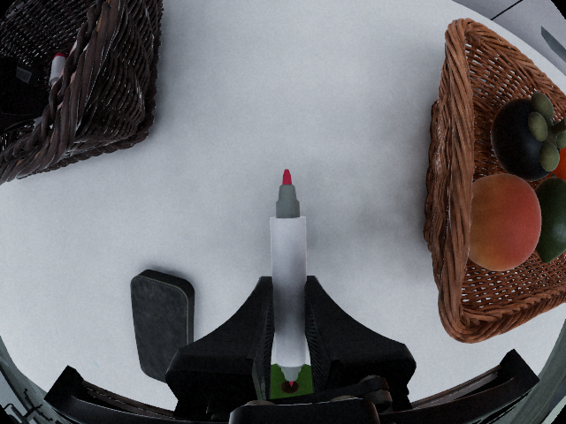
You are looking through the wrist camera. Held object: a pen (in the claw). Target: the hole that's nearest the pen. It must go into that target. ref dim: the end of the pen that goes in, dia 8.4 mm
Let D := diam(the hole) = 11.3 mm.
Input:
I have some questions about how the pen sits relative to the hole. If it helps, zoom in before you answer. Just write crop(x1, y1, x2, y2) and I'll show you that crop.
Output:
crop(250, 324, 350, 424)
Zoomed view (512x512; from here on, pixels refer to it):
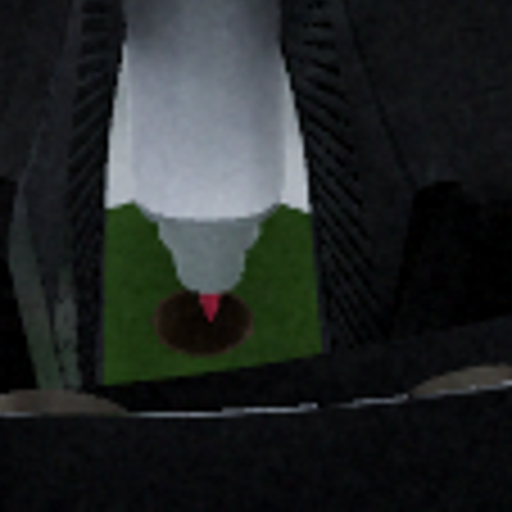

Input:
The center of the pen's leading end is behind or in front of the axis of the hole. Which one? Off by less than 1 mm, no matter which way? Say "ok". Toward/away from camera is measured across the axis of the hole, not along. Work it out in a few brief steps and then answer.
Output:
Leading end at [210, 319], hole at [202, 320]
Gap along the axis ≈ 5.0 mm
Pushed straight in, it lands at [210, 344]
Its miss has a component of 23.8 px toward the viewer
Scale that way ≈ 5.75 px/mm
Offset = 23.8 / 5.75 = 4.1 mm
Answer: in front

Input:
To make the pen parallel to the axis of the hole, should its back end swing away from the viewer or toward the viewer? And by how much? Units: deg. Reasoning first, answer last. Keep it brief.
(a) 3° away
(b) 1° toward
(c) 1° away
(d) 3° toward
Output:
If it were straight, the pen would be seen about 42° from end-on
It's seen about 45° from end-on
Its back end leans 45 - 42 = 3° away from the viewer, so its leading end points toward the viewer
Answer: d

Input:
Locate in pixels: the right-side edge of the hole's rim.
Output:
[249, 320]

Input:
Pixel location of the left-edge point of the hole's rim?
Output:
[155, 320]

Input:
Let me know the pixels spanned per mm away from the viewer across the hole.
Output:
5.7

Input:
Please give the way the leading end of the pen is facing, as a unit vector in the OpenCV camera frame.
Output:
[0.03, 1.00, 0.05]

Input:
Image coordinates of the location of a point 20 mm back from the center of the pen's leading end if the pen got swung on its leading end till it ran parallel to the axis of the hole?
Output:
[212, 203]

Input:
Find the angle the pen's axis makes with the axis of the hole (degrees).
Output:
3°
